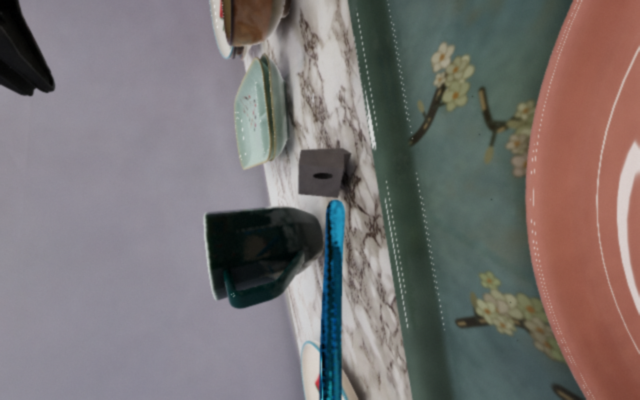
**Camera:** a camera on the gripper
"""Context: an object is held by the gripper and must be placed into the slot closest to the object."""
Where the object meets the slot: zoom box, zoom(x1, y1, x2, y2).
zoom(280, 150, 390, 260)
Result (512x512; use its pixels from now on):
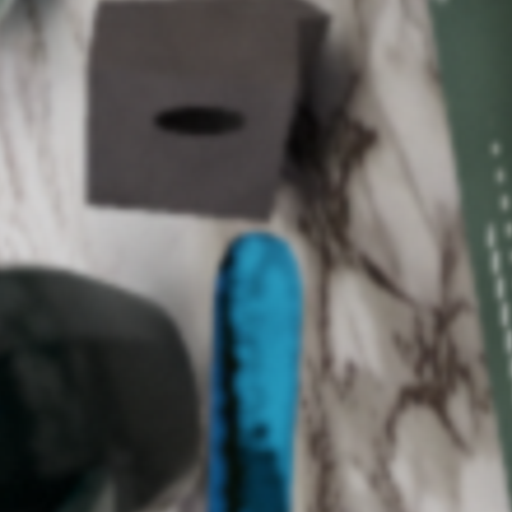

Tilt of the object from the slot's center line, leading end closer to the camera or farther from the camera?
farther

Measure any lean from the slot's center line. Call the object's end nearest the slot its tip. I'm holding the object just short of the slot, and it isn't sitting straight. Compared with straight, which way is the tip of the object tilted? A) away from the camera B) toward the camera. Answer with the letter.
A

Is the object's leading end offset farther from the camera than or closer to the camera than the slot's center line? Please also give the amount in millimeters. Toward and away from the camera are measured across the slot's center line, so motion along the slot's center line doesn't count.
closer, 1.0 mm

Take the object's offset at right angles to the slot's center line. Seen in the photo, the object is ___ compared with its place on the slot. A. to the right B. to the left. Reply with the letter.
A

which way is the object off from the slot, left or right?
right
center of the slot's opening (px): [200, 121]
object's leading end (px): [260, 234]
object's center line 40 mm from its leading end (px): [258, 460]
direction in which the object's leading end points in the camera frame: [0.06, -0.65, 0.76]
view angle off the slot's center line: 44 degrees
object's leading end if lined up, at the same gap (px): [193, 236]
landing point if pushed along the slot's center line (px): [261, 118]
